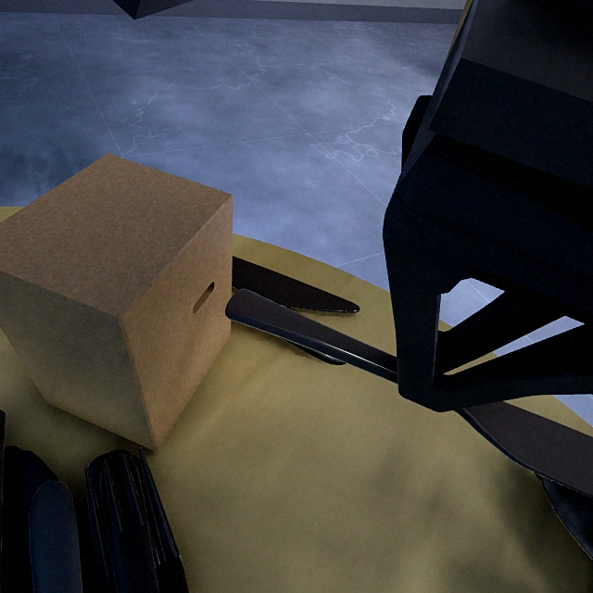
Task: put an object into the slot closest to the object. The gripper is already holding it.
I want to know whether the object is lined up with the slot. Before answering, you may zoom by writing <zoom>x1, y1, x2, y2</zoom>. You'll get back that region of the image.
<zoom>110, 180, 350, 420</zoom>
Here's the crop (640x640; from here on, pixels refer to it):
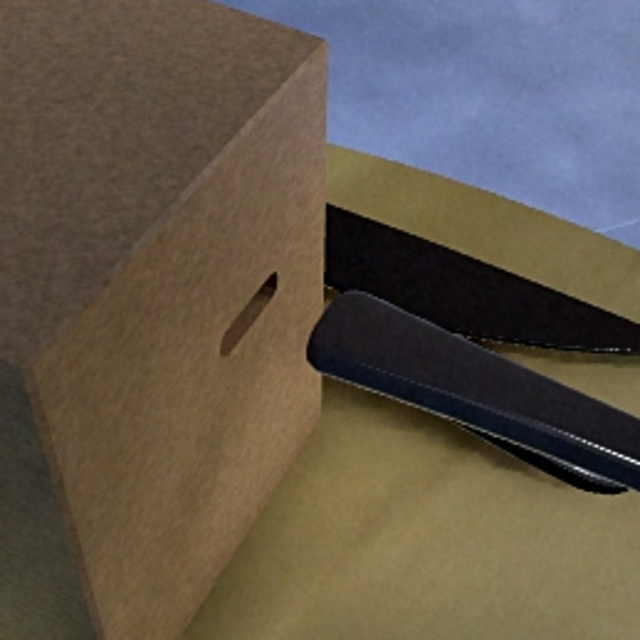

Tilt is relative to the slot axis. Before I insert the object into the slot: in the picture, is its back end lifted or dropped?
Dropped

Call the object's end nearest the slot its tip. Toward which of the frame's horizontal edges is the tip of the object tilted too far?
Toward the top edge

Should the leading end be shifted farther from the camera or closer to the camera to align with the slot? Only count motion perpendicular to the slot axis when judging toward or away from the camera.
Closer

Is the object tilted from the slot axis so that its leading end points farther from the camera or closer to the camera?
Closer

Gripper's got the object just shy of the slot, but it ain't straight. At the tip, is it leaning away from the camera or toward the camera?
Toward

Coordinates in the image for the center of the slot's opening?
(250, 314)

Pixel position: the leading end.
(321, 323)

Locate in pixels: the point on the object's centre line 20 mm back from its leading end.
(465, 384)

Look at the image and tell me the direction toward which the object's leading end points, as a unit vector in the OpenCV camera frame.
[-0.92, -0.38, 0.11]

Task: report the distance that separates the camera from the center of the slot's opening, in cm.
14.6 cm

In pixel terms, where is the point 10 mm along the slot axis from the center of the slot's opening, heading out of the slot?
(321, 340)

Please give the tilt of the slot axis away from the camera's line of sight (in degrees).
69.4

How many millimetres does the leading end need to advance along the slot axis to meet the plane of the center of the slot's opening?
9 mm

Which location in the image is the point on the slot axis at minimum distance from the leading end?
(311, 337)

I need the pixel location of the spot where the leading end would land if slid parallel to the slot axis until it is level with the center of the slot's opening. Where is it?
(261, 300)
